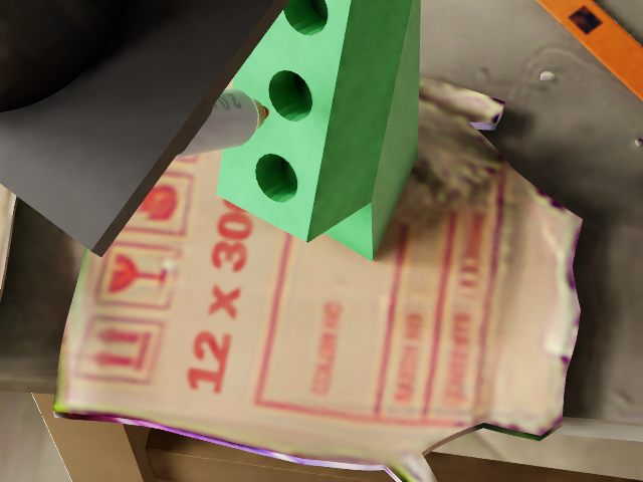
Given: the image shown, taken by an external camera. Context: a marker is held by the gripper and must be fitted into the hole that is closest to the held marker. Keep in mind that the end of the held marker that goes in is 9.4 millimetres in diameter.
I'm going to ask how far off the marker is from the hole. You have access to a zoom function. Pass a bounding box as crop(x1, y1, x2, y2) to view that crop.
crop(160, 30, 350, 220)
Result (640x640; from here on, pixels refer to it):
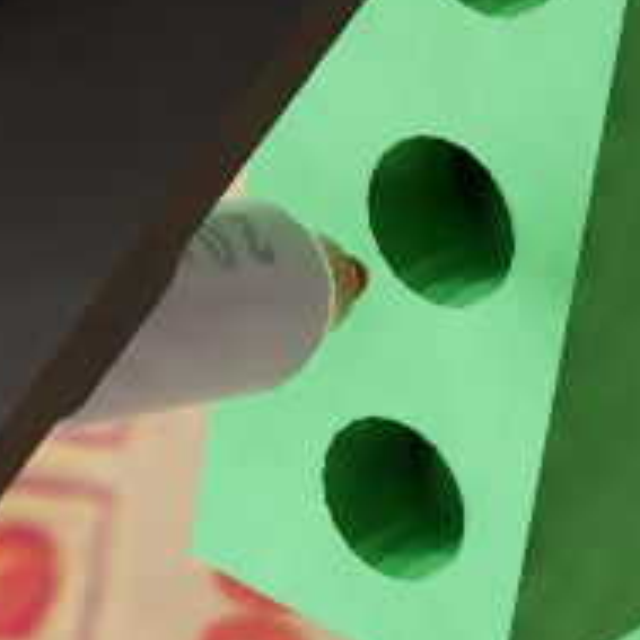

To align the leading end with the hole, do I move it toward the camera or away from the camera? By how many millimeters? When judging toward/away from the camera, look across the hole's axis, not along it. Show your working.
Leading end at [359, 276], hole at [440, 222]
Gap along the axis ≈ 10.0 mm
Pushed straight in, it lands at [430, 238]
Its miss has a component of 16.1 px away from the camera
Scale that way ≈ 8.98 px/mm
Offset = 16.1 / 8.98 = 1.8 mm
Answer: toward, 1.8 mm

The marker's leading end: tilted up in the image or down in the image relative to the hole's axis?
down

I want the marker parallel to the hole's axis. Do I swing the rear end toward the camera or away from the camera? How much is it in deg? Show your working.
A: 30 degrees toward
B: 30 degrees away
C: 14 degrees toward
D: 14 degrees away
Leading end at [359, 276]
20 mm back along its center line: [239, 295]
If it were straight, that would be at [211, 355]
The difference has a component of 45.3 px toward the camera
At about 9.08 px/mm, that's 45.3 / 9.08 = 5.0 mm
Its rear end leans asin(5.0 / 20) = 14° that way, so its leading end points away from the camera
Answer: D

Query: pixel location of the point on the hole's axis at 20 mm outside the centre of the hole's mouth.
[296, 299]

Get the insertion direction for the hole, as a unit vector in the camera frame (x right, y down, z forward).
[0.57, -0.37, 0.73]
